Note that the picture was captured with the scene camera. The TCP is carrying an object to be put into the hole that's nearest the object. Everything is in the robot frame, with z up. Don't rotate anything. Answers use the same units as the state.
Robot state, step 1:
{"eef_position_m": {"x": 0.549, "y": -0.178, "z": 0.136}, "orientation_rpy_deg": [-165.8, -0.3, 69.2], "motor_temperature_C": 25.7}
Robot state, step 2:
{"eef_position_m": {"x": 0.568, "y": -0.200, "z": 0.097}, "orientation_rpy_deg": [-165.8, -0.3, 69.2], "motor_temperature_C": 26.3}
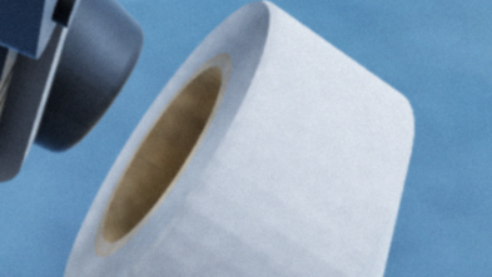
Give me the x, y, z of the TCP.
{"x": 0.568, "y": -0.200, "z": 0.097}
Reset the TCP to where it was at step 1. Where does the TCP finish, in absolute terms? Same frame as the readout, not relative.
{"x": 0.549, "y": -0.178, "z": 0.136}
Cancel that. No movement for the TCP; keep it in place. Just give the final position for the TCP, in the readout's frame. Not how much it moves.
{"x": 0.568, "y": -0.200, "z": 0.097}
